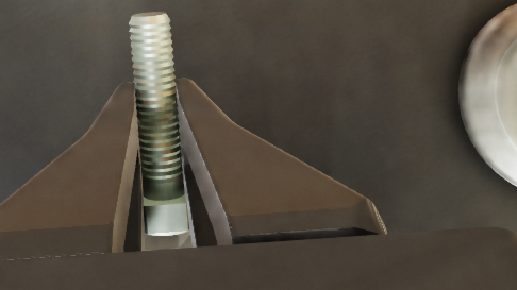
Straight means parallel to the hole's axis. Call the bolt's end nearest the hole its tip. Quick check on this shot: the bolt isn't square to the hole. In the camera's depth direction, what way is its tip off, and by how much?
Toward the camera, 17°
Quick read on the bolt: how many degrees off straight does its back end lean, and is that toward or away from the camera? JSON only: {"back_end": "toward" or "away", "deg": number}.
{"back_end": "away", "deg": 17}
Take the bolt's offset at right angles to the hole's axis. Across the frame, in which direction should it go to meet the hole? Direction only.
left
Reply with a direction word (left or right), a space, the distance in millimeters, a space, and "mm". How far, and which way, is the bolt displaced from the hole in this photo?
right 2.0 mm
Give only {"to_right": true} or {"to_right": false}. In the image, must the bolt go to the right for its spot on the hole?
{"to_right": false}
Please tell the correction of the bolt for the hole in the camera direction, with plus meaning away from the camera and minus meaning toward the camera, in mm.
+3.6 mm
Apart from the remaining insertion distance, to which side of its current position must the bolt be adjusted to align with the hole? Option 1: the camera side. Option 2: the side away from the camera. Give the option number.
2
